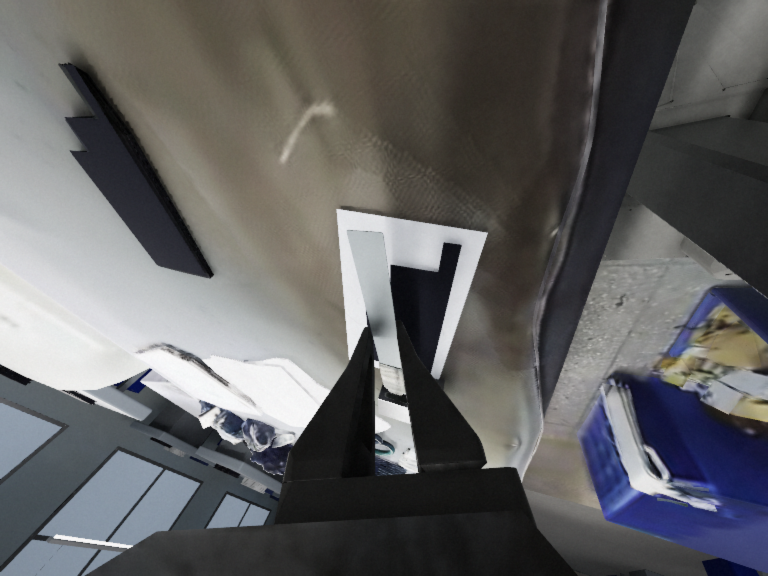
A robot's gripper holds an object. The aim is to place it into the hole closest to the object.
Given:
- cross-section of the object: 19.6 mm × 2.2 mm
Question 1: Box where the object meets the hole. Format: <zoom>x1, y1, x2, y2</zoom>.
<zoom>340, 330, 440, 430</zoom>
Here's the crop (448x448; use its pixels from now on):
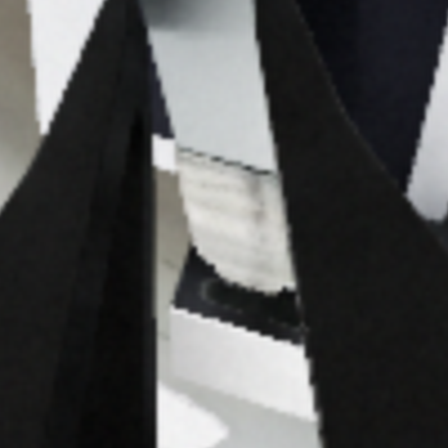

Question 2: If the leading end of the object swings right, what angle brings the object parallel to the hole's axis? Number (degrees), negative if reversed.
-7

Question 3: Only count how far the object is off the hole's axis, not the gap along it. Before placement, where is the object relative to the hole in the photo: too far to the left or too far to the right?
It's too far to the left.

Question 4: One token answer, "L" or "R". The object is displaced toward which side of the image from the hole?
L

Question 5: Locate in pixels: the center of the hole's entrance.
(259, 304)

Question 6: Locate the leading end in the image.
(250, 282)

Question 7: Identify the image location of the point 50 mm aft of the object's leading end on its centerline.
(221, 136)

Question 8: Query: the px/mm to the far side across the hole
5.2

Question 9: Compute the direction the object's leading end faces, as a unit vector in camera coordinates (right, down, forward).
[0.12, 0.75, 0.65]

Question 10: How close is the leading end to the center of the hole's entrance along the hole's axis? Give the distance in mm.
9 mm

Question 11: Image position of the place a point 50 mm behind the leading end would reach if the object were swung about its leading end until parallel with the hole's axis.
(258, 136)

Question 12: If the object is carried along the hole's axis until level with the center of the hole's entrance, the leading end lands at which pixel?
(249, 304)
